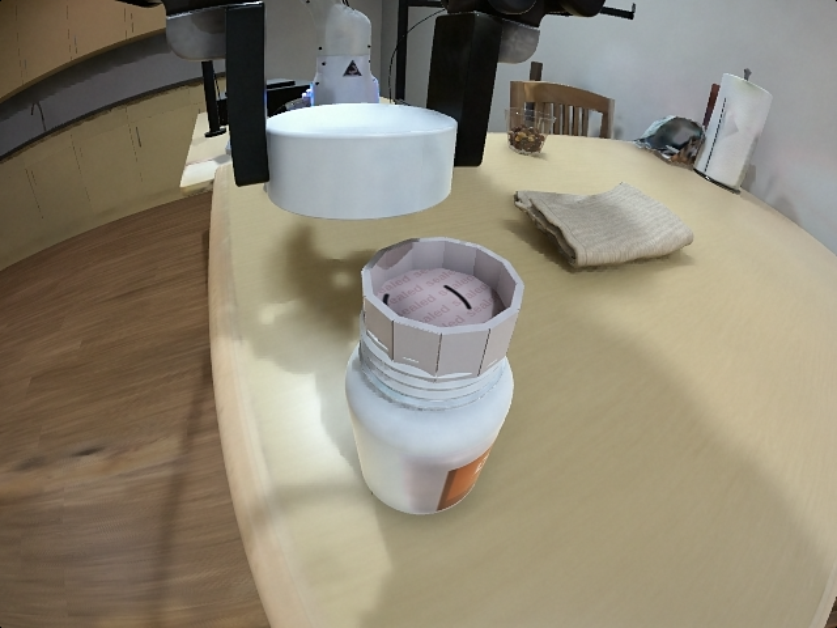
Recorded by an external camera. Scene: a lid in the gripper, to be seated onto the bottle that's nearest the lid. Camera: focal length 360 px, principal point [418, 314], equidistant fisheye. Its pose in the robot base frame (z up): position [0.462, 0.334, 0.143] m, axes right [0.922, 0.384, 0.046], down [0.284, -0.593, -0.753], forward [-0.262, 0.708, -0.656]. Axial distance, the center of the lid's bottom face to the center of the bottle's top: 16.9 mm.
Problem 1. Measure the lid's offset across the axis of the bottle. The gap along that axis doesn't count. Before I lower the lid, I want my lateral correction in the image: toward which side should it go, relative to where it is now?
The right.
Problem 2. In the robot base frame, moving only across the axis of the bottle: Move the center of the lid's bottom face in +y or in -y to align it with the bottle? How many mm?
5.4 mm -y
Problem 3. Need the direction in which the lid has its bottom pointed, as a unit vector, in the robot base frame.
[-0.02, -0.02, -1.00]
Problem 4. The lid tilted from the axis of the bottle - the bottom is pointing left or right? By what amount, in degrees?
1.4 degrees left
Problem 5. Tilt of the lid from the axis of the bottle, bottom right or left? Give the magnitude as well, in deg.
1.4 degrees left
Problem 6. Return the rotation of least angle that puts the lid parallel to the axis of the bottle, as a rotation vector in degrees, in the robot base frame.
[1, -1, 0]
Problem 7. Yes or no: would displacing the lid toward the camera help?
Yes
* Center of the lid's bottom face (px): [359, 182]
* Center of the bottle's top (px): [443, 275]
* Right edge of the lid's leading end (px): [450, 186]
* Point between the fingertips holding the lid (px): [358, 165]
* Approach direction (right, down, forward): [-0.05, 0.75, 0.66]
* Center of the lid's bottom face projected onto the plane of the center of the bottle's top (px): [361, 241]
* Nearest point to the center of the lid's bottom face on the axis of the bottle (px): [450, 209]
